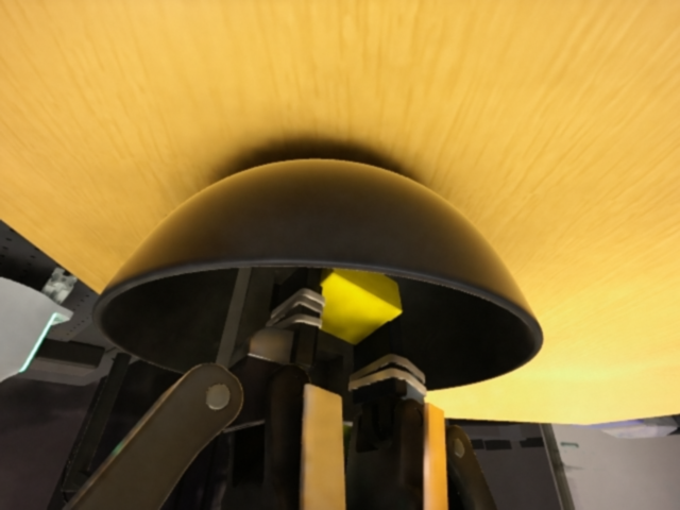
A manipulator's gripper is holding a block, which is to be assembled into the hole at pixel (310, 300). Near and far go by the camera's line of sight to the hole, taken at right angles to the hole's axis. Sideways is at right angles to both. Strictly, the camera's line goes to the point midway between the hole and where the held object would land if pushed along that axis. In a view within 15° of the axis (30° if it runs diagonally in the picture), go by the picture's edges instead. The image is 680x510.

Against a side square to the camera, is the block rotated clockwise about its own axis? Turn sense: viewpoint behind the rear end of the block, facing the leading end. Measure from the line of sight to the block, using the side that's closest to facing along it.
No
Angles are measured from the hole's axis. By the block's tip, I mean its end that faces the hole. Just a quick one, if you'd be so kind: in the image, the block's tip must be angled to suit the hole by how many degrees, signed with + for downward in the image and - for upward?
-5°
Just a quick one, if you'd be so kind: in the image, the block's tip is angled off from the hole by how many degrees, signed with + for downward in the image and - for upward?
+5°
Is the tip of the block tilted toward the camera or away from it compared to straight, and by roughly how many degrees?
Toward the camera, 15°
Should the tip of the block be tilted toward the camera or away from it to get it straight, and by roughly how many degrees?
Away from the camera, 15°
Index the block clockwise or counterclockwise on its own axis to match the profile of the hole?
Counterclockwise
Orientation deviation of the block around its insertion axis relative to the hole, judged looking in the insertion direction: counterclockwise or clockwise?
clockwise
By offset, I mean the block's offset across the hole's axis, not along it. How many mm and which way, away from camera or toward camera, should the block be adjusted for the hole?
8.3 mm away from the camera.
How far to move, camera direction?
8.3 mm away from the camera.
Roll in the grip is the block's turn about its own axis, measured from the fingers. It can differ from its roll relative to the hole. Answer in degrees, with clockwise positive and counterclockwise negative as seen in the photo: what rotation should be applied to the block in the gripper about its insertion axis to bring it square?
-5°
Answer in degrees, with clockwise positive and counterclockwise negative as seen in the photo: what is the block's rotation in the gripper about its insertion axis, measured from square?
+5°
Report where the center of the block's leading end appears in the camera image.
(324, 316)
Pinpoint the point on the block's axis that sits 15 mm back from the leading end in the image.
(347, 296)
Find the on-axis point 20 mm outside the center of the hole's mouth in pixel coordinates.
(332, 284)
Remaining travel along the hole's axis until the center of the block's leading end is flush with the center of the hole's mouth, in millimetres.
14.7 mm
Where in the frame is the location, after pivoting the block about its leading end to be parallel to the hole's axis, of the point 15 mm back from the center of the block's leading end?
(344, 303)
